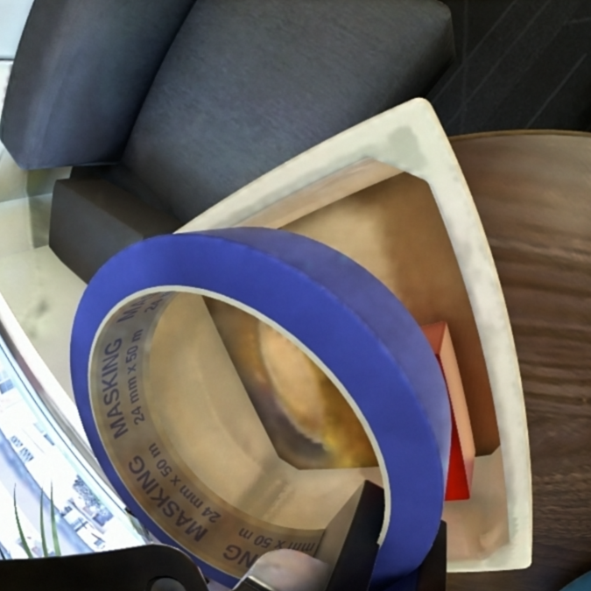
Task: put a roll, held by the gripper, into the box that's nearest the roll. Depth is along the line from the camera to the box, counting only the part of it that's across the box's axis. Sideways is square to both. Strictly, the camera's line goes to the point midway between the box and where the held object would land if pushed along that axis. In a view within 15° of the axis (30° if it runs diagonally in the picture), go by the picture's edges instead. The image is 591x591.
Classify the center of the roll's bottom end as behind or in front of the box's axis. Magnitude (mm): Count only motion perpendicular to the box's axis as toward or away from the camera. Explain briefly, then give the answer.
Leading end at (256,420), box at (282,434)
Gap along the axis ≈ 9.1 mm
Pushed straight in, it lands at (273,403)
Its miss has a component of 17.8 px toward the viewer
Scale that way ≈ 2.39 px/mm
Offset = 17.8 / 2.39 = 7.4 mm
So: 7.4 mm in front
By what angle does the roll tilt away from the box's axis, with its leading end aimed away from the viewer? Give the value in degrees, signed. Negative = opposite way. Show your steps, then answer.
Leading end at (256,420)
20 mm back along its center line: (212,463)
If it were straight, that would be at (210,467)
The difference has a component of 4.3 px toward the viewer
At about 2.24 px/mm, that's 4.3 / 2.24 = 1.9 mm
Its back end leans asin(1.9 / 20) = 5° that way, so its leading end points away from the viewer
So: 5
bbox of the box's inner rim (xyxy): [99, 135, 512, 559]
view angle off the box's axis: 48 degrees
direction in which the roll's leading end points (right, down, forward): [0.44, -0.30, 0.85]
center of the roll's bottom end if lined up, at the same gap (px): (266,452)
